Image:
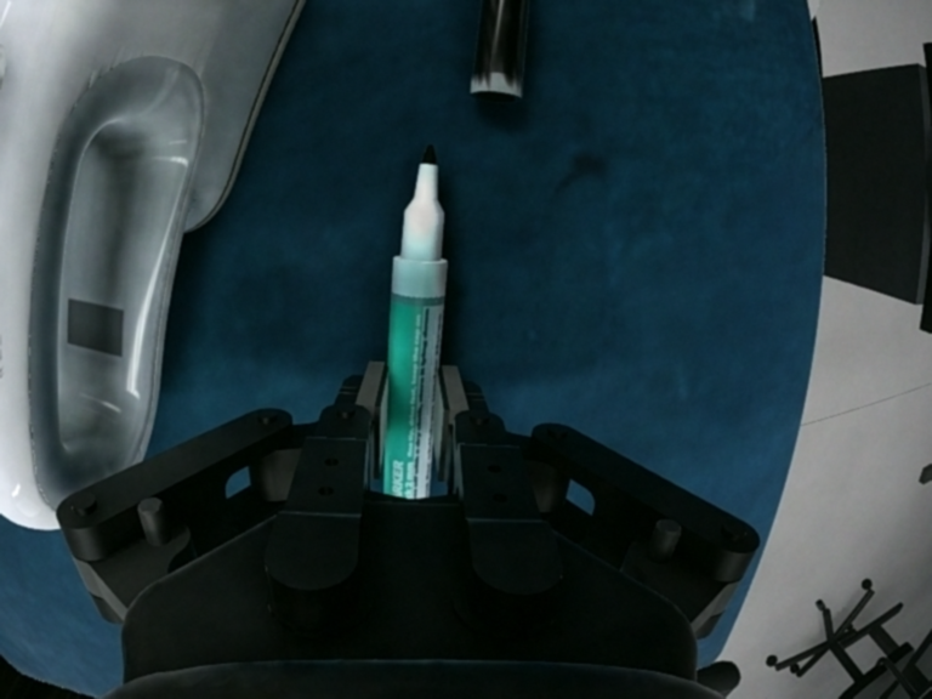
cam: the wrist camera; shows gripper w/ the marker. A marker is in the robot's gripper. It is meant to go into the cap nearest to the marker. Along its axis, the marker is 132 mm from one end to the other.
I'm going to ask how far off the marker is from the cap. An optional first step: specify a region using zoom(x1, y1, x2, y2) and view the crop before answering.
zoom(300, 0, 600, 300)
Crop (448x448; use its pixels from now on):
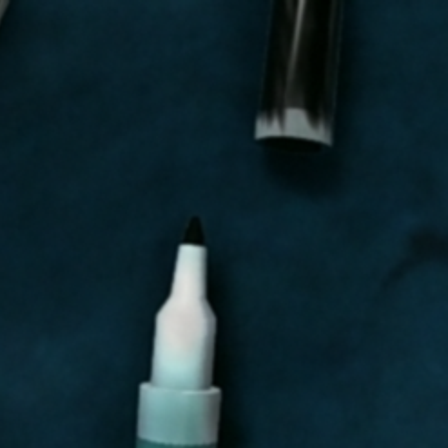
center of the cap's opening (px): (292,146)
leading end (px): (195,217)
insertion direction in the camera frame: [0.10, -0.95, -0.30]
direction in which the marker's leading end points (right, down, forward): [0.09, -0.95, -0.29]
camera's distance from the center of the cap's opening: 15.1 cm
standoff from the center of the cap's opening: 18 mm
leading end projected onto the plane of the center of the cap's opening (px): (204,131)
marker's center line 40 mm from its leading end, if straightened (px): (178,416)
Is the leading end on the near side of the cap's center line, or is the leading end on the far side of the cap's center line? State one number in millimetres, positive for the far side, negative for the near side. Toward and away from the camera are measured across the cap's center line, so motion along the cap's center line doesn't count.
-6
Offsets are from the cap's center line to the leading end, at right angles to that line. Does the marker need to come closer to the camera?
No.
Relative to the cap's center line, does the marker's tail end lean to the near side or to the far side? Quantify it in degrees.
near side, 1°
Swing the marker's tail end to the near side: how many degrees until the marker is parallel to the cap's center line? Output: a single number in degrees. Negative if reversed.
-1
